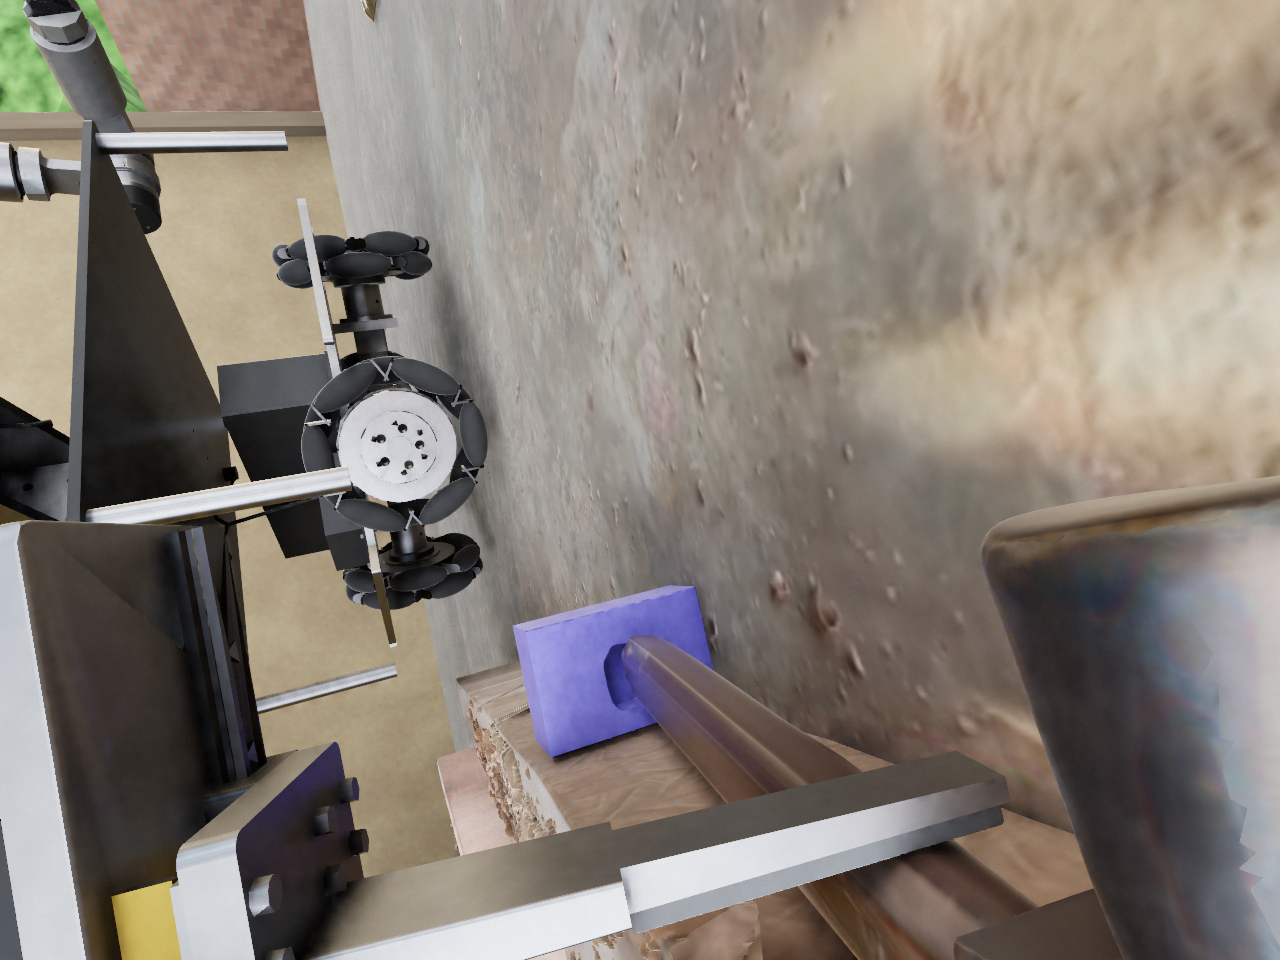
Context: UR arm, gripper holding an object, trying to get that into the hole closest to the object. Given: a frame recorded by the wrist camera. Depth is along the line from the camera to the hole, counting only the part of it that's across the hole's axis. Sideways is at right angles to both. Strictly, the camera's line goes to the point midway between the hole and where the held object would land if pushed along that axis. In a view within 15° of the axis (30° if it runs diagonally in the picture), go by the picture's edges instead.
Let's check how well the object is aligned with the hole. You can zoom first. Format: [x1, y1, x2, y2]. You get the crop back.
[520, 510, 790, 780]
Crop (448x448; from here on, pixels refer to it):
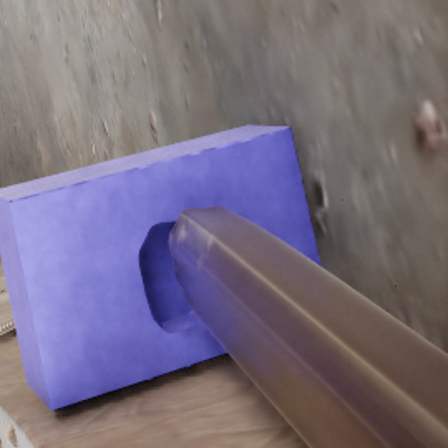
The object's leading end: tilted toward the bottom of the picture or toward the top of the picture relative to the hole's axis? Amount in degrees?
up, 5 deg
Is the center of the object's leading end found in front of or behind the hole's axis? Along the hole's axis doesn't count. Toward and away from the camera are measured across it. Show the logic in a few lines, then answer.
Leading end at [208, 255], hole at [181, 273]
Gap along the axis ≈ 2.1 mm
Pushed straight in, it lands at [206, 254]
Its miss has a component of 16.9 px away from the viewer
Scale that way ≈ 3.29 px/mm
Offset = 16.9 / 3.29 = 5.1 mm
Answer: behind
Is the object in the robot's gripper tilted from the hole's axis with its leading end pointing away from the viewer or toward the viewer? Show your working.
Leading end at [208, 255]
50 mm back along its center line: [245, 288]
If it were straight, that would be at [277, 280]
The difference has a component of 27.0 px toward the viewer
At about 3.78 px/mm, that's 27.0 / 3.78 = 7.1 mm
Its back end leans asin(7.1 / 50) = 8° that way, so its leading end points away from the viewer
Answer: away
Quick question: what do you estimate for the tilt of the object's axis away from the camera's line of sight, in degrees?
14 deg
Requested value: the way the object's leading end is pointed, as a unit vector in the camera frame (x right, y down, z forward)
[-0.17, 0.09, 0.98]
